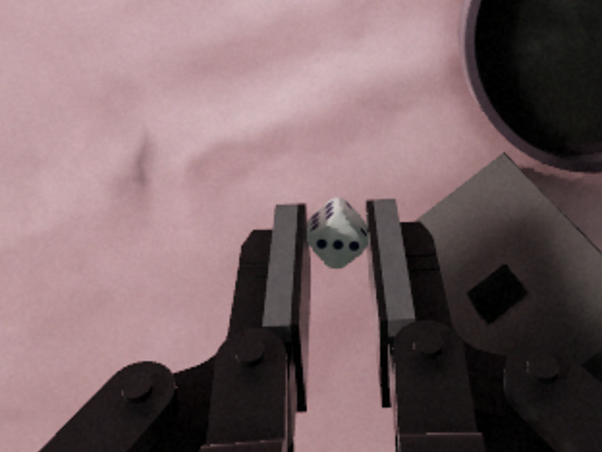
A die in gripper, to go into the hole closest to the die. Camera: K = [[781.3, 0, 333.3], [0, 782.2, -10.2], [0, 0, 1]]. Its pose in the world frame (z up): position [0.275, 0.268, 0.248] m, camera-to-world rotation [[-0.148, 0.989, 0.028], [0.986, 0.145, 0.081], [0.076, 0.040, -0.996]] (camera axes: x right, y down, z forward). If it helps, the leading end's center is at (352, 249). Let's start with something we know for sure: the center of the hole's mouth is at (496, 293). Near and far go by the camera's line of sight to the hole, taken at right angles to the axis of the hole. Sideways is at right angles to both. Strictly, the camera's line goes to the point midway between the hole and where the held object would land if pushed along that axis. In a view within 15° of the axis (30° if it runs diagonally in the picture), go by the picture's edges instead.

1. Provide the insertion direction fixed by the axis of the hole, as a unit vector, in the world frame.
[0.67, 0.69, -0.26]
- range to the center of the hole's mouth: 20.2 cm
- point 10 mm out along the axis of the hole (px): (475, 266)
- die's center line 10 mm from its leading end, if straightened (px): (327, 220)

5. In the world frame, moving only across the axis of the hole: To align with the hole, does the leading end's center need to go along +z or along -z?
+z

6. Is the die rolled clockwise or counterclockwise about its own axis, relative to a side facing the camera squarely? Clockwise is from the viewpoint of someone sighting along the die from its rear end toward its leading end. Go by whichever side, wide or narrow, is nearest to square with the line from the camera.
clockwise
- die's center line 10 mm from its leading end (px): (324, 218)

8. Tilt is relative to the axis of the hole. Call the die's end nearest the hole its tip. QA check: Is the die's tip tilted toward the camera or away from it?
The tip is tilted 11.3° toward the camera.

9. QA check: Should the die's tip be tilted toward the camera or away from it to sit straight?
The tip should be tilted 11.3° away from the camera.

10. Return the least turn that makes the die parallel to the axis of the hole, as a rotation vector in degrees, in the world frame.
[-8, 7, -3]
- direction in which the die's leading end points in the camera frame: [0.63, 0.76, 0.15]

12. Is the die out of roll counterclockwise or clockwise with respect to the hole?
clockwise

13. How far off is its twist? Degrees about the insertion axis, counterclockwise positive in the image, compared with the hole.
-7.4
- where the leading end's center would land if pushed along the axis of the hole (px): (426, 336)

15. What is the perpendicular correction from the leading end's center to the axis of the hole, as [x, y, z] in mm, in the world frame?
[-13.3, 14.2, 2.9]
